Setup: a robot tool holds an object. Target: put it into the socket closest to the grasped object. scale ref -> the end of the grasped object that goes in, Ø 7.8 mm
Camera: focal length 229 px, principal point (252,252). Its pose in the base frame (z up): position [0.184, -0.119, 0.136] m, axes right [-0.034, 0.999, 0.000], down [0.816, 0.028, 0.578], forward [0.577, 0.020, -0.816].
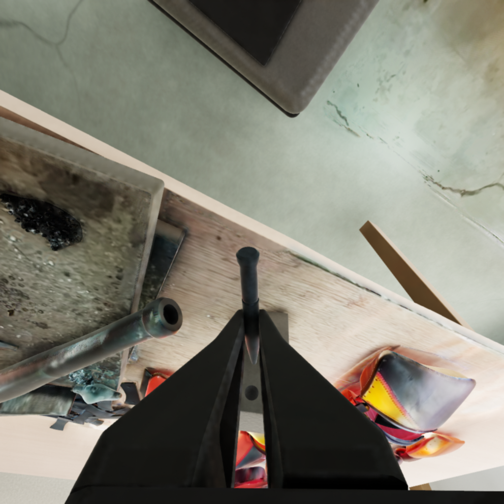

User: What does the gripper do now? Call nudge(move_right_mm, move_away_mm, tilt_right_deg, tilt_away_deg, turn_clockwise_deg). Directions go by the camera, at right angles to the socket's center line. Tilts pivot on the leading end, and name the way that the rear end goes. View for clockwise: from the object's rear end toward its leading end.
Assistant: nudge(-0.1, -4.0, 4, 0, 0)
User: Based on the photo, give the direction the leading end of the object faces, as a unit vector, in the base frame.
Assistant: [1.00, 0.07, 0.00]
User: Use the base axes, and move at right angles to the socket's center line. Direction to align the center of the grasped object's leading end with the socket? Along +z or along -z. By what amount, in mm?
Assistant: 3.9 mm +z
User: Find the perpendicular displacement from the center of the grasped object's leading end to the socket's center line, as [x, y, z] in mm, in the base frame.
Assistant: [0.0, -0.4, 3.9]
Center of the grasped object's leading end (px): (253,361)
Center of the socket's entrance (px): (251,392)
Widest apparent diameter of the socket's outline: 15 px
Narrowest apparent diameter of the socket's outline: 14 px
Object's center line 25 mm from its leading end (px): (252,335)
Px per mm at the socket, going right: 1.6
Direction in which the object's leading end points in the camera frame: [0.03, 0.82, 0.58]
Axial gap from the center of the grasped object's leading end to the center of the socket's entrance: 29.4 mm
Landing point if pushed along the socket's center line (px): (252,386)
